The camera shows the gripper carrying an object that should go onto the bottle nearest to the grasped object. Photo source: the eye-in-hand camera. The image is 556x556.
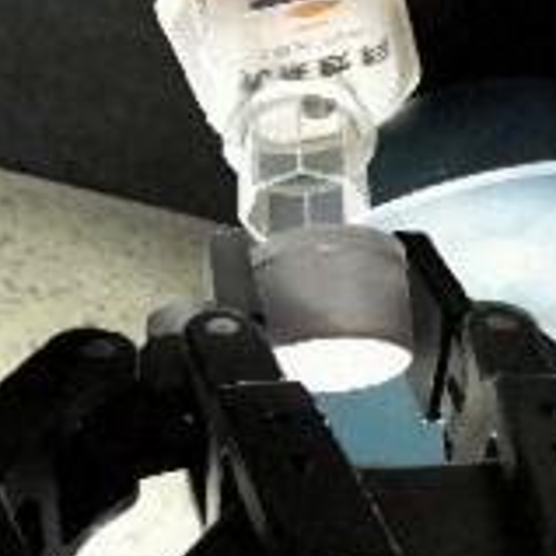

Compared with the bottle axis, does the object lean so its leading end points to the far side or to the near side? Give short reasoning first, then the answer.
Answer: Leading end at (323, 259)
20 mm back along its center line: (330, 358)
If it were straight, that would be at (328, 347)
The difference has a component of 13.8 px to the far side
At about 2.91 px/mm, that's 13.8 / 2.91 = 4.7 mm
Its tail end leans asin(4.7 / 20) = 14° that way, so its leading end points to the near side
Answer: Near side
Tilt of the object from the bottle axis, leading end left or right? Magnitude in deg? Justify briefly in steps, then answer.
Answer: Leading end at (323, 259)
20 mm back along its center line: (330, 358)
If it were straight, that would be at (328, 347)
The difference has a component of 2.0 px right
At about 5.51 px/mm, that's 2.0 / 5.51 = 0.4 mm
Its tail end leans asin(0.4 / 20) = 1° that way, so its leading end points left
Answer: Left, 1°
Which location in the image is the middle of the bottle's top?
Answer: (304, 215)
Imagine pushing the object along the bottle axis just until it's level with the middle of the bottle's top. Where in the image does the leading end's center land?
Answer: (320, 214)
